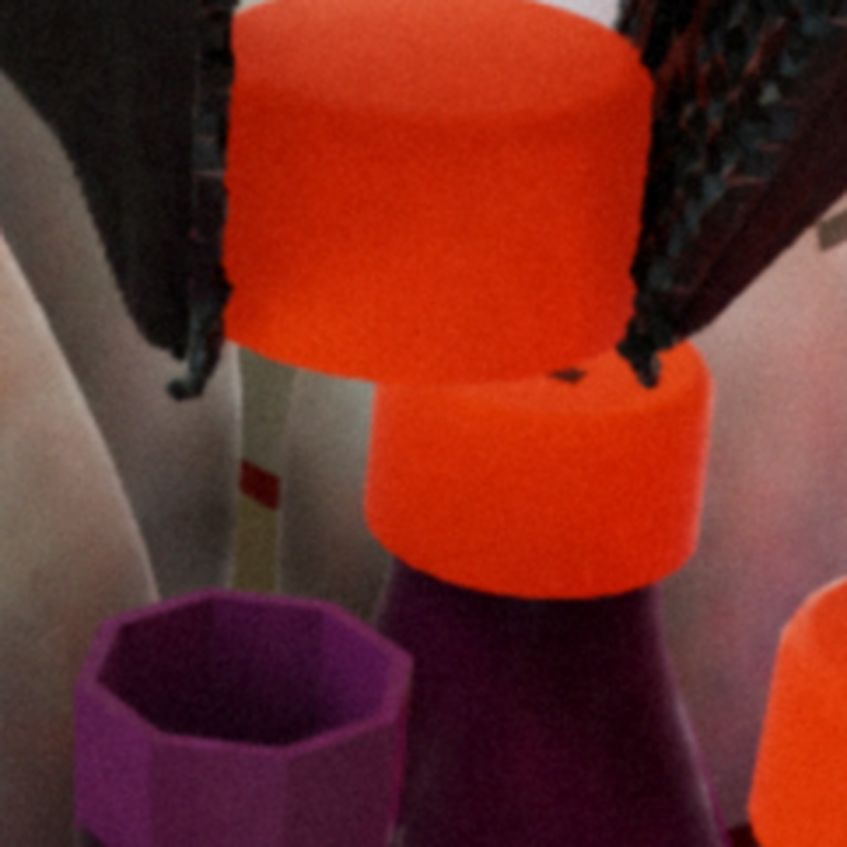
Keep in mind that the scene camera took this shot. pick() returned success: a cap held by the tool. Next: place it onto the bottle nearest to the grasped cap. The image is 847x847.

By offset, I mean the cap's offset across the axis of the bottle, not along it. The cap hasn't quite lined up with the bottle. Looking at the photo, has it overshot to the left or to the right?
It has overshot to the right.
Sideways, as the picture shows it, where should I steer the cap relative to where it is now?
Further left
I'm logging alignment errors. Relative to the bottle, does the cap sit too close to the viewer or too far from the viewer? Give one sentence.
It sits too close to the viewer.
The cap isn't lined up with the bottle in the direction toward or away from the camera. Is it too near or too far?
Too near
